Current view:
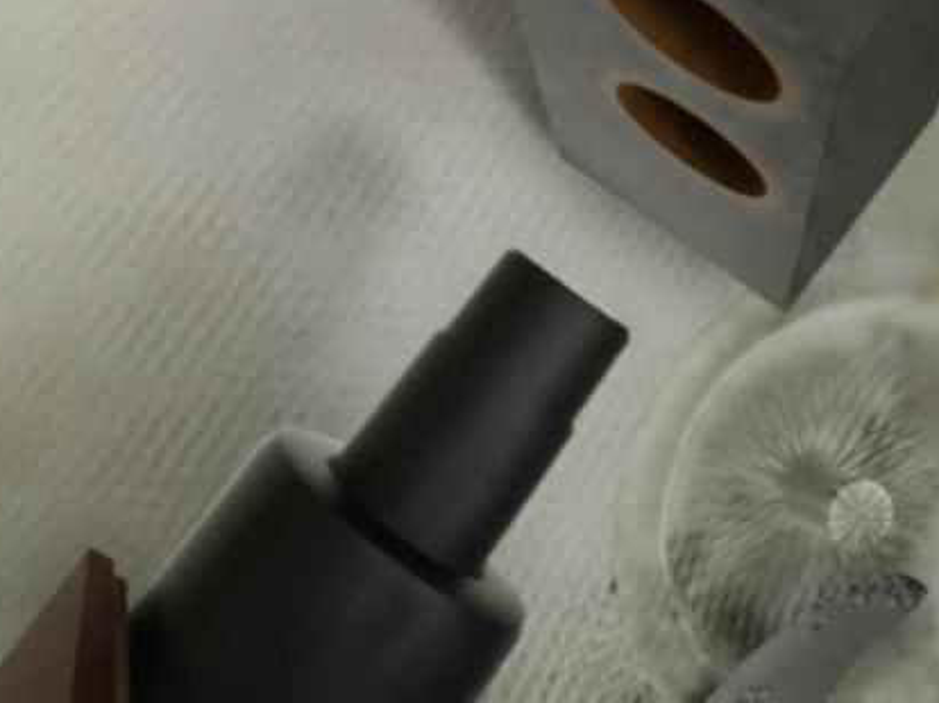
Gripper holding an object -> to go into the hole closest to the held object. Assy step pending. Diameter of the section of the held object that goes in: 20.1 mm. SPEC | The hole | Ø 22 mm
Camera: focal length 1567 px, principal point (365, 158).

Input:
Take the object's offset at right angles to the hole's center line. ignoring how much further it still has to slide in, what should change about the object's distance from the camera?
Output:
make it farther

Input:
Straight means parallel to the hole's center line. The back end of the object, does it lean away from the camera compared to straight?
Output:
Yes

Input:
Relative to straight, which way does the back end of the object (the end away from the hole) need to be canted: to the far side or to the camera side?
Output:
Camera side

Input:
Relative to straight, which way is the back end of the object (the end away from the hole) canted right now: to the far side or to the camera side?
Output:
Far side
